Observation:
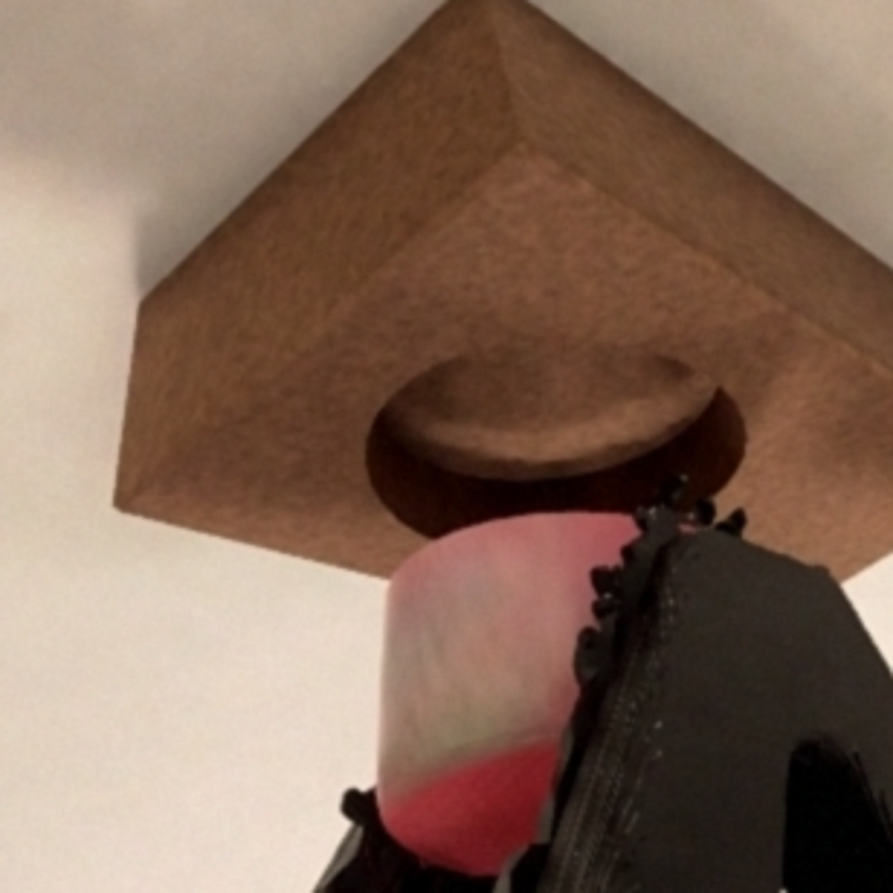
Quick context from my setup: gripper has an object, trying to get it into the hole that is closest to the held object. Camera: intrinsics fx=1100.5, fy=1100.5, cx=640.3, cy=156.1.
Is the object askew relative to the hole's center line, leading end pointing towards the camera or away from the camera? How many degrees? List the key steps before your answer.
Leading end at [591, 615]
10 mm back along its center line: [605, 756]
If it were straight, that would be at [619, 753]
The difference has a component of 0.4 px away from the camera
At about 5.11 px/mm, that's 0.4 / 5.11 = 0.1 mm
Its tail end leans asin(0.1 / 10) = 1° that way, so its leading end points towards the camera
=> Towards, 1 degree
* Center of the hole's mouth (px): [560, 460]
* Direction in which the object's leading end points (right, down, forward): [-0.13, -0.68, 0.72]
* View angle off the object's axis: 66 degrees
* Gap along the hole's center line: 13.5 mm
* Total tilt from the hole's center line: 6 degrees
